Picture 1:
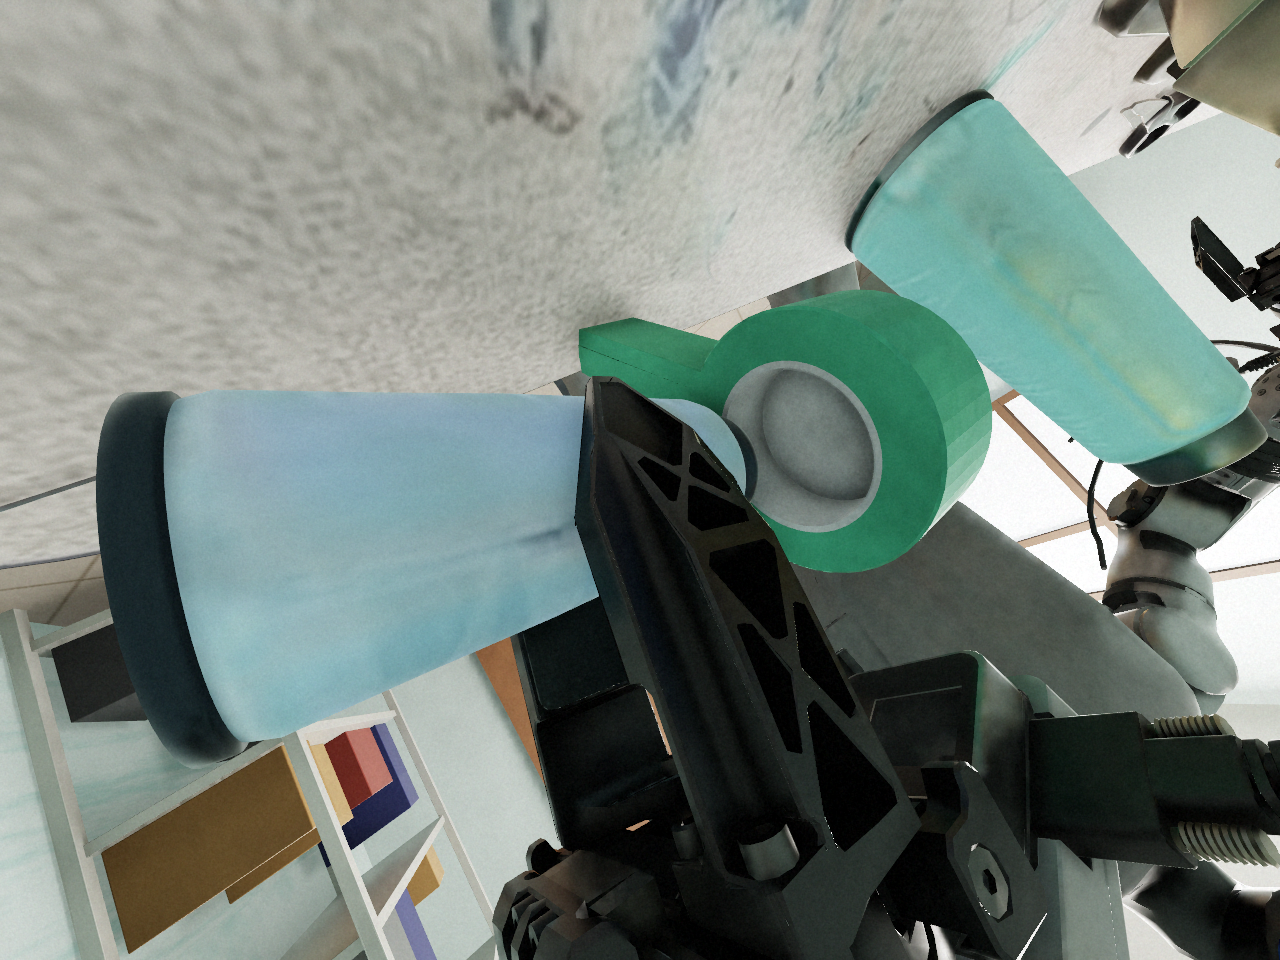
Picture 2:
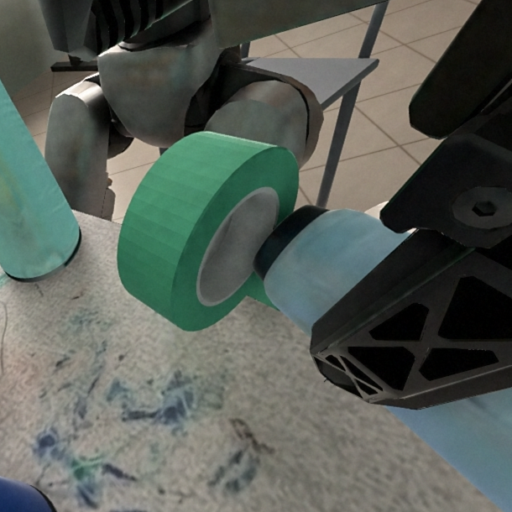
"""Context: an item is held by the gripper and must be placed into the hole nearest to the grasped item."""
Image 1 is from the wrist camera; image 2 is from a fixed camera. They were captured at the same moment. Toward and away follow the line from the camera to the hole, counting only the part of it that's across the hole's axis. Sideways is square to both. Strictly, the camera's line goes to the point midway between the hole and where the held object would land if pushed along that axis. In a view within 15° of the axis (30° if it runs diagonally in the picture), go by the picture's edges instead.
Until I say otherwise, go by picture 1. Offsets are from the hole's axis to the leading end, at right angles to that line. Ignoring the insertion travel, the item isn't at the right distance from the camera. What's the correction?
Bring it closer to the camera.

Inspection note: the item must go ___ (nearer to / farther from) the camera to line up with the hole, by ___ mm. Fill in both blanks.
Nearer to, 21.0 mm

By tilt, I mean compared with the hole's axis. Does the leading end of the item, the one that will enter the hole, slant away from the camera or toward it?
away

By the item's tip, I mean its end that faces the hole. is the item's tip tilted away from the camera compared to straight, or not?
yes

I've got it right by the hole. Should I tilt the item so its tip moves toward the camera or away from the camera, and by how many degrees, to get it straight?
Tip toward the camera, 4°

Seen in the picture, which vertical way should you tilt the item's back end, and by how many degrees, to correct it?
Down, 11°
